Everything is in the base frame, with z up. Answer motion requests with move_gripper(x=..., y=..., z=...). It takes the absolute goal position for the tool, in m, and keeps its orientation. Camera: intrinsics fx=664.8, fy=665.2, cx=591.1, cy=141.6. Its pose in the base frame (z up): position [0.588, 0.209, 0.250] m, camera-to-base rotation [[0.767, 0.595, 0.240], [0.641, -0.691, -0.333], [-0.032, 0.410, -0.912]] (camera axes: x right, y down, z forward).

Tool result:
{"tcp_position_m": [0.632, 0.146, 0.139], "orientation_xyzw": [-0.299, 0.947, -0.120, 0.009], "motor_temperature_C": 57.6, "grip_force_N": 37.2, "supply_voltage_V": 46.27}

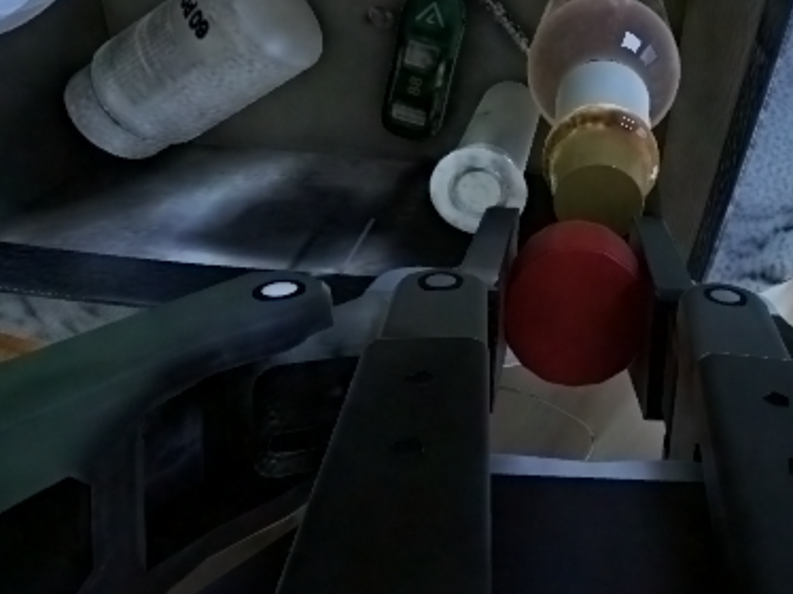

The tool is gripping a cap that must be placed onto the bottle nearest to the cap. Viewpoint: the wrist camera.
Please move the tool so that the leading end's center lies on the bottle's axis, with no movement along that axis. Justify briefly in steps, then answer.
Now at [0.632, 0.146, 0.139]
Move by [-0.001, 0.007, 0.000]
x: 0.632 - 0.001 = 0.631
y: 0.146 + 0.007 = 0.153
z: 0.139 + 0.000 = 0.139
Answer: move_gripper(x=0.631, y=0.153, z=0.139)

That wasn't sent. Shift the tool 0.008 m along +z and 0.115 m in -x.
move_gripper(x=0.517, y=0.146, z=0.147)
